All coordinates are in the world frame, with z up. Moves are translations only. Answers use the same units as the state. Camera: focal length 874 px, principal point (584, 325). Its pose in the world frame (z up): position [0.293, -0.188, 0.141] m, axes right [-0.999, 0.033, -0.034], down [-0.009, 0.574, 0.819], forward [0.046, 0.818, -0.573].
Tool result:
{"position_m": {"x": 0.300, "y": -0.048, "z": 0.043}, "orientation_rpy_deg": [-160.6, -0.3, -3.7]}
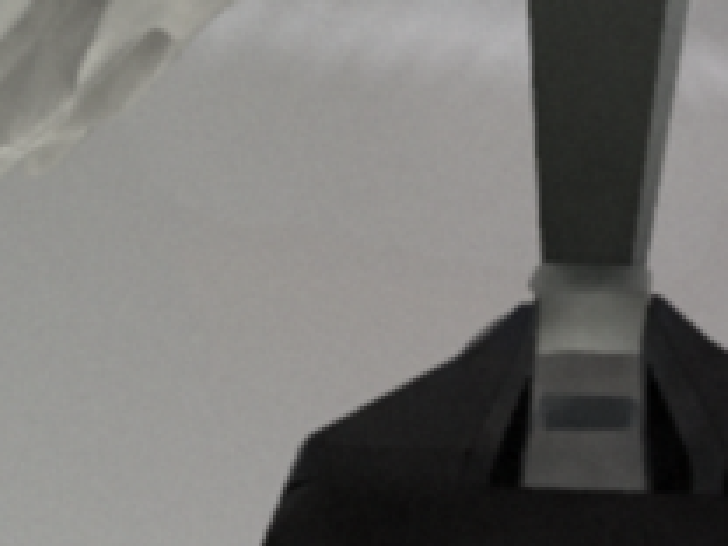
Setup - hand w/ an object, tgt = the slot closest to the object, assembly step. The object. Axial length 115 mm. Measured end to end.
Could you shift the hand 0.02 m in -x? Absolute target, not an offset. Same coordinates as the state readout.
{"x": 0.280, "y": -0.048, "z": 0.043}
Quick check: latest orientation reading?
[-160.6, -0.3, -3.7]
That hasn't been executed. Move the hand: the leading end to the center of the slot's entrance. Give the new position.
{"x": 0.301, "y": -0.018, "z": 0.043}
